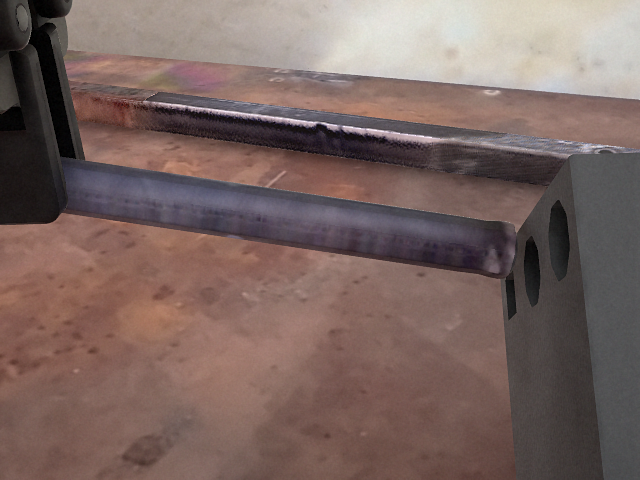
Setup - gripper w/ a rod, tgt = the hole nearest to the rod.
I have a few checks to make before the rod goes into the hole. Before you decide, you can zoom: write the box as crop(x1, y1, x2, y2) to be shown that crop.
crop(260, 80, 560, 380)
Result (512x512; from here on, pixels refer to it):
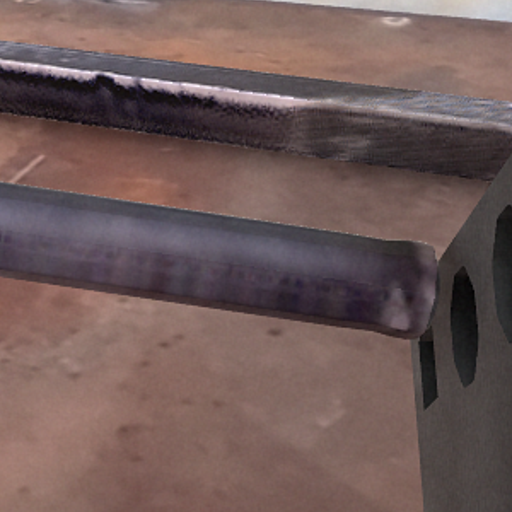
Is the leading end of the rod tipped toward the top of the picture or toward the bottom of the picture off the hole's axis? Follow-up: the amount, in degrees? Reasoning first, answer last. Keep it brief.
Leading end at (432, 293)
50 mm back along its center line: (56, 238)
If it were straight, that would be at (52, 303)
The difference has a component of 64.5 px toward the top of the picture
At about 7.58 px/mm, that's 64.5 / 7.58 = 8.5 mm
Its back end leans asin(8.5 / 50) = 10° that way, so its leading end points toward the bottom of the picture
Final answer: 10° down
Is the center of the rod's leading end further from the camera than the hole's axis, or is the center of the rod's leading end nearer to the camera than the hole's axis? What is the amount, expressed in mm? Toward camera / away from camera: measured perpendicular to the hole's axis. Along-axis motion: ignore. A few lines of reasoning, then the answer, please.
Leading end at (432, 293), hole at (463, 326)
Gap along the axis ≈ 4.9 mm
Pushed straight in, it lands at (469, 292)
Its miss has a component of 7.0 px nearer to the camera
Scale that way ≈ 1.73 px/mm
Offset = 7.0 / 1.73 = 4.0 mm
Final answer: 4.0 mm nearer
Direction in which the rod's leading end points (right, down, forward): [0.99, 0.15, 0.00]
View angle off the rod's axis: 78°
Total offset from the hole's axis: 6.1 mm
